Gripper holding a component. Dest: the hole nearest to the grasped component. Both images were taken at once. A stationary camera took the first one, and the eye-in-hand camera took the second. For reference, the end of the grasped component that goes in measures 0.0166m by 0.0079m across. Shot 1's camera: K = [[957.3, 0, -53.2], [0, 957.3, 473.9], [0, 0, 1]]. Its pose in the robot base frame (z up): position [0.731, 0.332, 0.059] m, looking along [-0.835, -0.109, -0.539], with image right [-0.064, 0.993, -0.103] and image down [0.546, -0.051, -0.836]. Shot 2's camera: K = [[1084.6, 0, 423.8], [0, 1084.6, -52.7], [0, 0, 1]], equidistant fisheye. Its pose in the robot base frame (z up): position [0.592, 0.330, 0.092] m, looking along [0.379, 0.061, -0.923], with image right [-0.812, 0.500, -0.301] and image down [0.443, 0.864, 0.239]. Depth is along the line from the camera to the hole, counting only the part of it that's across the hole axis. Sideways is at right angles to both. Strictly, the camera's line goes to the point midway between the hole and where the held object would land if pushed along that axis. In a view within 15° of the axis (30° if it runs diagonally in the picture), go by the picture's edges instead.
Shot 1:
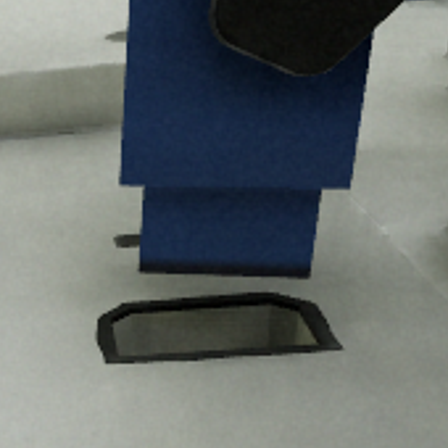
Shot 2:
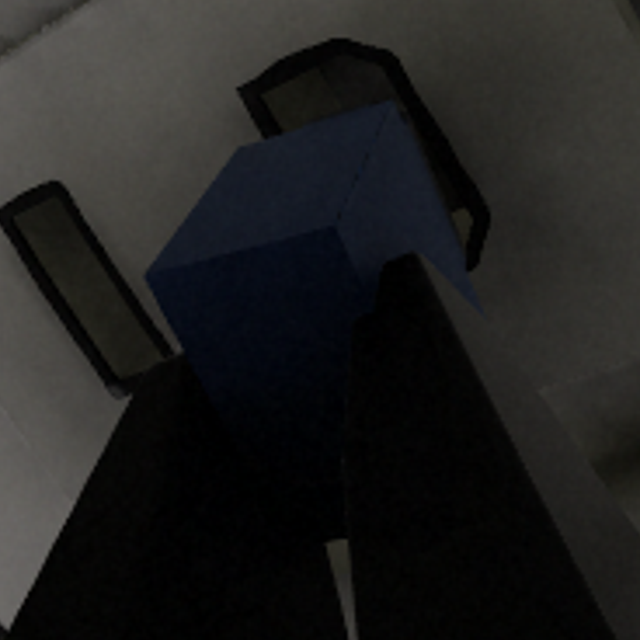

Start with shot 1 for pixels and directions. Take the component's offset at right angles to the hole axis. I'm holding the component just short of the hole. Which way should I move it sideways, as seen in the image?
Left.
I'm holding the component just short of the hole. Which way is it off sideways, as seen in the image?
Right.
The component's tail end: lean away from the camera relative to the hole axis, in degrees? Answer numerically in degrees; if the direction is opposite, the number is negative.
9
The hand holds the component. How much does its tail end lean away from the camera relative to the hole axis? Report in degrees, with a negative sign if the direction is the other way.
9
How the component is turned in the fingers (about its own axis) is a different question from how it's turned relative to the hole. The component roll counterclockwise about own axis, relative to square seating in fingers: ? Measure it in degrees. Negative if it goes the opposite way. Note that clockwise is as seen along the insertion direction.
-9
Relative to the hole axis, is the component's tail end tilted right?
yes
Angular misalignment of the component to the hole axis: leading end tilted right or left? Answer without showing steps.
left
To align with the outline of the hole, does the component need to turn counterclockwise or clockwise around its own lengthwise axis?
counterclockwise
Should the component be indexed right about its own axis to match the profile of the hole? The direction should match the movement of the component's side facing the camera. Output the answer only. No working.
yes
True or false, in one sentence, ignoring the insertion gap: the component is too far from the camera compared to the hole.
True, it is too far from the camera.
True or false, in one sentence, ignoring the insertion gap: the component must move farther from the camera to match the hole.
False, it must not move farther from the camera.
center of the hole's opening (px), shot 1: (209, 325)
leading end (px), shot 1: (221, 267)
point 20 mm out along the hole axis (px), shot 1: (219, 126)
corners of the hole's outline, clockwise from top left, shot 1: (108, 309), (294, 296), (323, 343), (117, 357)
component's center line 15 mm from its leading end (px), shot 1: (237, 112)
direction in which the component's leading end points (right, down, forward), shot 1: [0.02, 0.91, 0.42]
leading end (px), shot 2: (392, 199)
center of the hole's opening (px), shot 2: (370, 170)
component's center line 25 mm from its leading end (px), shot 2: (319, 387)
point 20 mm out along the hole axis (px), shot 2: (269, 292)
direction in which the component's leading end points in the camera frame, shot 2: [0.14, -0.23, 0.96]
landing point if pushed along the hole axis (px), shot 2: (411, 172)
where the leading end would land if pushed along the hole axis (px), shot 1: (219, 311)
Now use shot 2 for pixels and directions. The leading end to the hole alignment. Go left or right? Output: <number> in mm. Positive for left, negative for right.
3
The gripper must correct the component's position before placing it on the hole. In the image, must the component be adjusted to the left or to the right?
To the left
